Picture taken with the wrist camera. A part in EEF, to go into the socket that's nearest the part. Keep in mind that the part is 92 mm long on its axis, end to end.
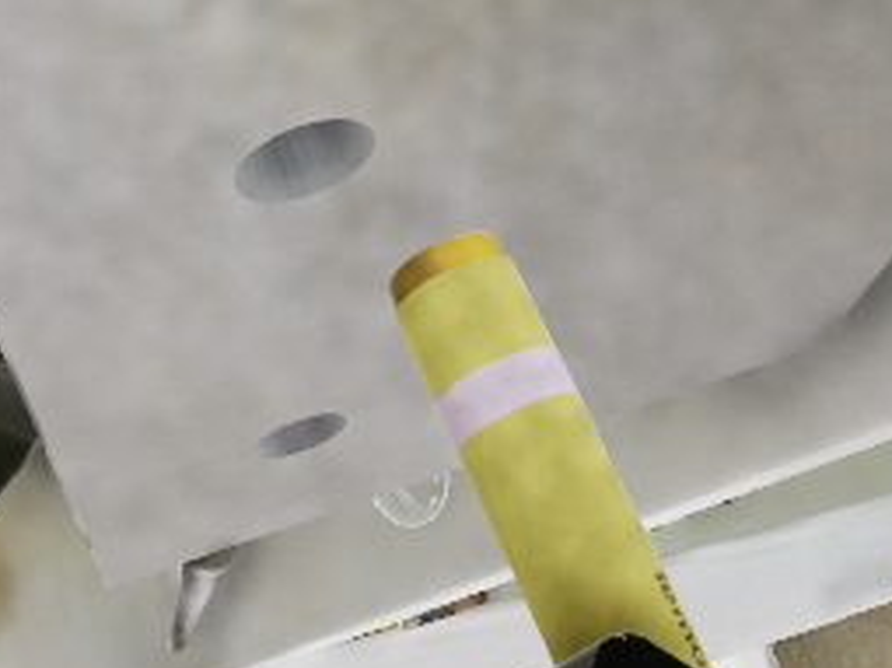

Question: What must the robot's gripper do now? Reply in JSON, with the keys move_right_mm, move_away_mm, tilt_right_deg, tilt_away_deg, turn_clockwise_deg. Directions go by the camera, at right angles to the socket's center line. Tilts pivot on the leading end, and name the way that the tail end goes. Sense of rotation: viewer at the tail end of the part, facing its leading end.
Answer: {"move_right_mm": -5.5, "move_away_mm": 0.0, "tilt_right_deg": -3, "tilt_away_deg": -2, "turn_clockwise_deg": 0}
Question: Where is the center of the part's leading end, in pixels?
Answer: (440, 261)
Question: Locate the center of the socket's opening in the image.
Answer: (305, 162)
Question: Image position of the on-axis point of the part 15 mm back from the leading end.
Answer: (546, 484)
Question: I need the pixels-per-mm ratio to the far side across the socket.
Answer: 7.2
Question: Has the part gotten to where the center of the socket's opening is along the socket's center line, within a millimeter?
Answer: No
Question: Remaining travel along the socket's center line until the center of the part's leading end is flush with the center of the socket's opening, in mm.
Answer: 9.5 mm
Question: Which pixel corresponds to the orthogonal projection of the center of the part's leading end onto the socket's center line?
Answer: (356, 294)
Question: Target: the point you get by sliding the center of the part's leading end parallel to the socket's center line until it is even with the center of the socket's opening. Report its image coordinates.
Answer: (387, 130)
